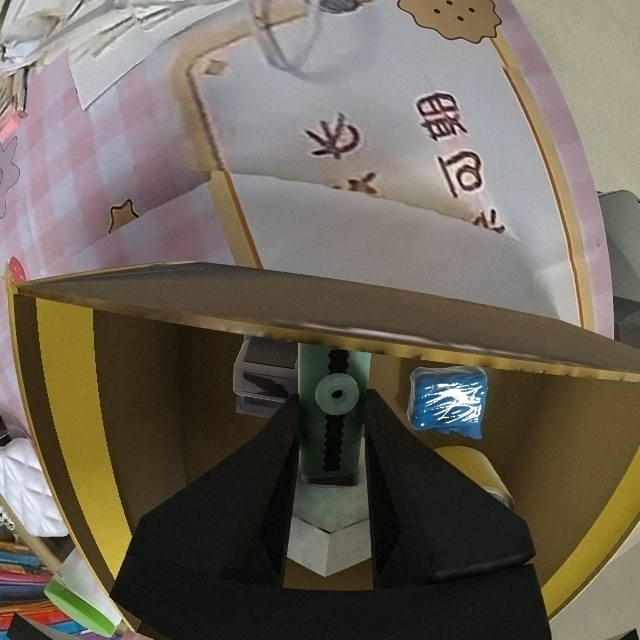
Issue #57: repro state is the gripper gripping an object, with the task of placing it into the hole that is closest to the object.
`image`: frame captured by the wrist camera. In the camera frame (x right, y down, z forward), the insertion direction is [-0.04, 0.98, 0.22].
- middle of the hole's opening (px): (331, 474)
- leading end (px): (327, 470)
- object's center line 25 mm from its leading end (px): (330, 420)
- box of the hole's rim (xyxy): [301, 462, 361, 486]
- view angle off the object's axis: 50.4°
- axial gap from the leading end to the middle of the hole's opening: 2.0 mm
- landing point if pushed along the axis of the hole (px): (327, 473)

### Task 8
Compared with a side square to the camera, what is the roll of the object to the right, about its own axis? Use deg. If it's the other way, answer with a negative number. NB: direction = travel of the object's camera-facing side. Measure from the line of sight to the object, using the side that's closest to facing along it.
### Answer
+12.9

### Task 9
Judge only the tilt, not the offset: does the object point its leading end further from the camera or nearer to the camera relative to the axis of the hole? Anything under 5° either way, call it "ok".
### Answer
ok

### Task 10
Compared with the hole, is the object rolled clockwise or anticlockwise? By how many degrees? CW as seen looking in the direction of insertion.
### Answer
anticlockwise, 12.0°

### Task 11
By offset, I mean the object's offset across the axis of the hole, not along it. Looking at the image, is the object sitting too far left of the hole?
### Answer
Yes

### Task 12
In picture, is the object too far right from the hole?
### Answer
No
